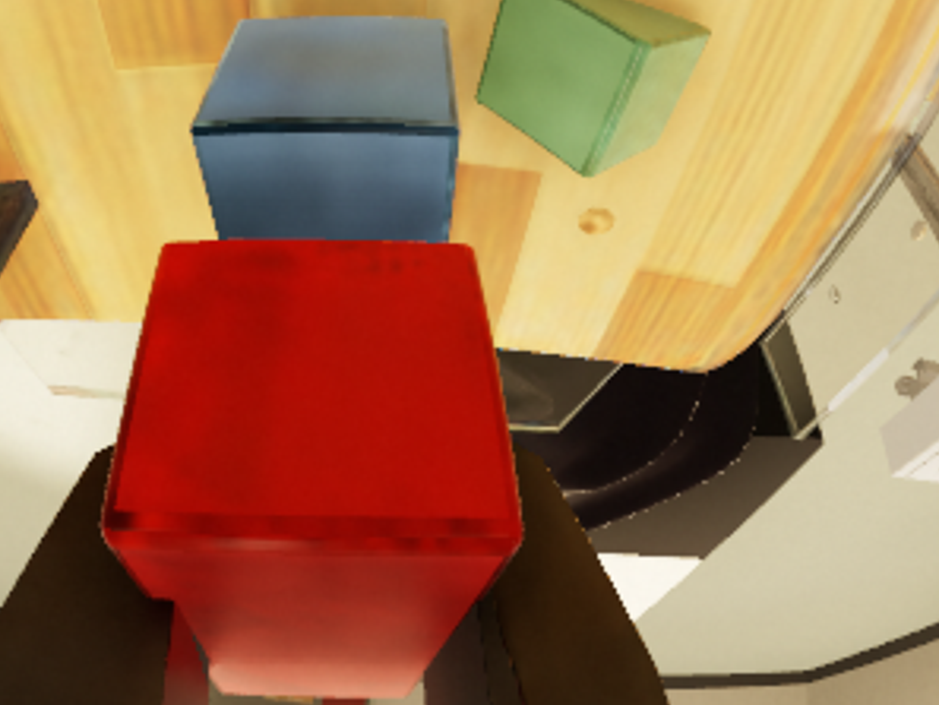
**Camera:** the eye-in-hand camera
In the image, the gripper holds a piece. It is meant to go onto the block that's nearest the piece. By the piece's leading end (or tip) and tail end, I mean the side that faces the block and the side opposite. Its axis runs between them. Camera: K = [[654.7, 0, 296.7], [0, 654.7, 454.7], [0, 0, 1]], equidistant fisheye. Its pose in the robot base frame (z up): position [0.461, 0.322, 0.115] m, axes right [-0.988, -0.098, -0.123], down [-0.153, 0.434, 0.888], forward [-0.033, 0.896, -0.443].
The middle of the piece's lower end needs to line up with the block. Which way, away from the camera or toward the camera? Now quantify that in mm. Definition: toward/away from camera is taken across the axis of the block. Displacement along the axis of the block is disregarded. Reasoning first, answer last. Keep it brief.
Leading end at [318, 422], block at [334, 308]
Gap along the axis ≈ 16.7 mm
Pushed straight on, it lands at [331, 319]
Its miss has a component of 11.6 px away from the camera
Scale that way ≈ 4.53 px/mm
Offset = 11.6 / 4.53 = 2.6 mm
Answer: Toward, 2.6 mm
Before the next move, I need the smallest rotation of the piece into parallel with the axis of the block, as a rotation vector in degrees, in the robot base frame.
[-5, 5, 0]
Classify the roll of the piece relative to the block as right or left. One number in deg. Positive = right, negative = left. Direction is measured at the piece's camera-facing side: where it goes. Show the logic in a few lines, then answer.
Across its leading end, its midline runs from [204, 421] to [433, 424]
Matched to the block, that would run from [205, 424] to [434, 420]
So it's rolled about 3° right
Answer: 3
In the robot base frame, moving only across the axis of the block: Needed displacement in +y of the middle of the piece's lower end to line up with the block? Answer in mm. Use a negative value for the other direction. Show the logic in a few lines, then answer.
Move right ≈ 0.3 mm, along [-1.00, -0.07, 0.00]
Move away from the camera ≈ -2.6 mm, along [-0.07, 1.00, 0.00]
y: 0.3 × -0.07 + -2.6 × 1.0 = -2.6 mm
Answer: -2.6
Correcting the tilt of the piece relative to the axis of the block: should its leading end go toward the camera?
Yes
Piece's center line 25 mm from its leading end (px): [314, 614]
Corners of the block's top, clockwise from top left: [182, 125], [464, 126], [426, 425], [260, 415]
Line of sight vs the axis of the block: 50°
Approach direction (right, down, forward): [0.12, -0.89, 0.44]
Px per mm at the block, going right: 7.3
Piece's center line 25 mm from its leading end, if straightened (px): [294, 617]
